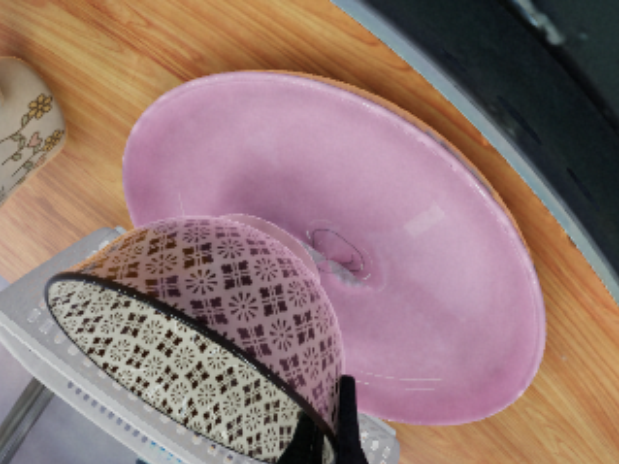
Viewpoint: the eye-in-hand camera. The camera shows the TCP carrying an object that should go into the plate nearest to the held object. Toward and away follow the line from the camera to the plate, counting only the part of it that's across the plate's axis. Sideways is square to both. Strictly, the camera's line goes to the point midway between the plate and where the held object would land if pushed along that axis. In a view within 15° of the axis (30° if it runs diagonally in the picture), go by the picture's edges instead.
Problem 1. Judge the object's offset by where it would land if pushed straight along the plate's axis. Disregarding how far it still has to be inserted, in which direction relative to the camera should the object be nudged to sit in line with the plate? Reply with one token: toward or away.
away
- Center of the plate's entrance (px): (304, 295)
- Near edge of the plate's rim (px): (435, 153)
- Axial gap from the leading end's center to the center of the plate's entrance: 3.8 mm
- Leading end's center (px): (262, 261)
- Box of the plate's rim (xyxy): [127, 81, 536, 421]
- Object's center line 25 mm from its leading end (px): (231, 308)
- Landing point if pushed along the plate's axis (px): (267, 255)
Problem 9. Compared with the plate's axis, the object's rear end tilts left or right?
Right
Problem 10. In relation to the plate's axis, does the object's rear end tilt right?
Yes
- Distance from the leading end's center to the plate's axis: 24.3 mm
